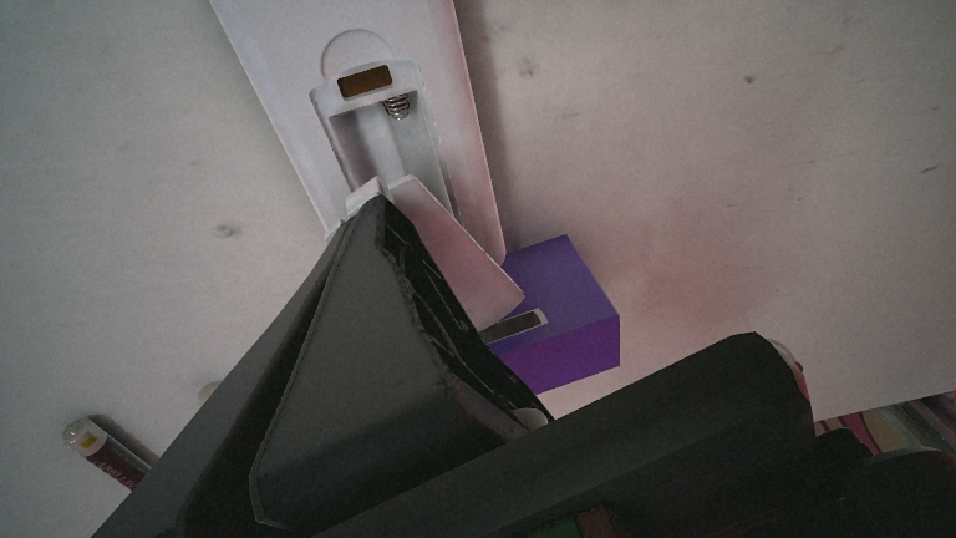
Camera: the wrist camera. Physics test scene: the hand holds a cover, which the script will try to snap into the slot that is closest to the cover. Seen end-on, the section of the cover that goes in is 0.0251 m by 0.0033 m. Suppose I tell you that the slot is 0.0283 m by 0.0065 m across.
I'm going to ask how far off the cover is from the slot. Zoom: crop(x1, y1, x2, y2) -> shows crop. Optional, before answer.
crop(240, 100, 630, 490)
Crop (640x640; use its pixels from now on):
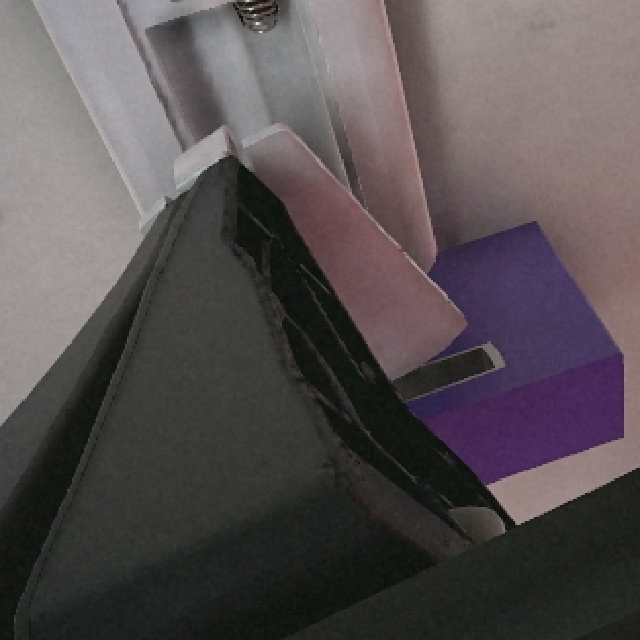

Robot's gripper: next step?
Swing the cover's tail end 20° to the right and 8° away from the viewer, pivoting on its leading end. Then slide it straight in.

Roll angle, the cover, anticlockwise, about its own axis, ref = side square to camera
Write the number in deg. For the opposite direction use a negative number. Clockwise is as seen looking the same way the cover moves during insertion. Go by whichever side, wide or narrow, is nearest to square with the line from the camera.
-21

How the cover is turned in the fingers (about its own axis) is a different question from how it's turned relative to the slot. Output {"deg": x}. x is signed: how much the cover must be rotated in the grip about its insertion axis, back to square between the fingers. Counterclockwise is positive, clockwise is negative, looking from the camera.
{"deg": -3}

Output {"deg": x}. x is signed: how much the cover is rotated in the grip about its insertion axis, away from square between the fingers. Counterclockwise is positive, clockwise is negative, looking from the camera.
{"deg": 3}

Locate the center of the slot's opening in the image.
(420, 381)

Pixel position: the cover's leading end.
(417, 361)

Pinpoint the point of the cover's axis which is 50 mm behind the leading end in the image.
(257, 218)

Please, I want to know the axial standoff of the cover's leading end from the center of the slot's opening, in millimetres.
5 mm

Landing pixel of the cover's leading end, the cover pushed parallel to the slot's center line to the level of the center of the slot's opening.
(421, 378)

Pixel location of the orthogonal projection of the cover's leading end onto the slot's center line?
(415, 364)
